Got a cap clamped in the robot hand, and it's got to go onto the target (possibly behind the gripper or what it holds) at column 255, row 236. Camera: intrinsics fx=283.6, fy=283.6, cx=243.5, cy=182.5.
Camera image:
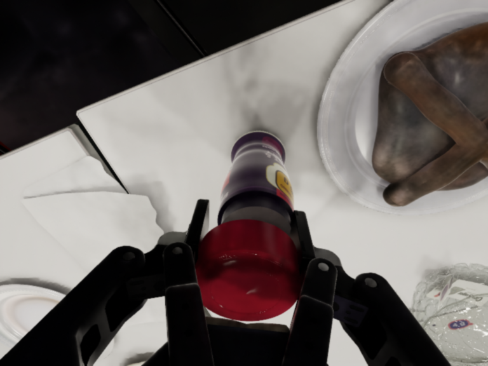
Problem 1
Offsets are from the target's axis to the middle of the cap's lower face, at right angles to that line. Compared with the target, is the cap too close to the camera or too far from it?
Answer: Too close
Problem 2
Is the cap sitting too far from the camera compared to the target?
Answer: No
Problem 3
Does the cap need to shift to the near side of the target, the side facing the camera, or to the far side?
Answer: far
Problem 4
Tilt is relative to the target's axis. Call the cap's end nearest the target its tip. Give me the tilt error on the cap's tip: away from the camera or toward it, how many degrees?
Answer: Toward the camera, 2°
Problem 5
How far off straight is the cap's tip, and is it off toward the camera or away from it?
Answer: 2°, toward the camera
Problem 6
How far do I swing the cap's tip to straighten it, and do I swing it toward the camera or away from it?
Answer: 2°, away from the camera
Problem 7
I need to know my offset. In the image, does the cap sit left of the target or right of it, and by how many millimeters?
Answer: Left of it, 3.9 mm
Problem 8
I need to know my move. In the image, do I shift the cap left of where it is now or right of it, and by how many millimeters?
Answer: Right of it, 3.9 mm
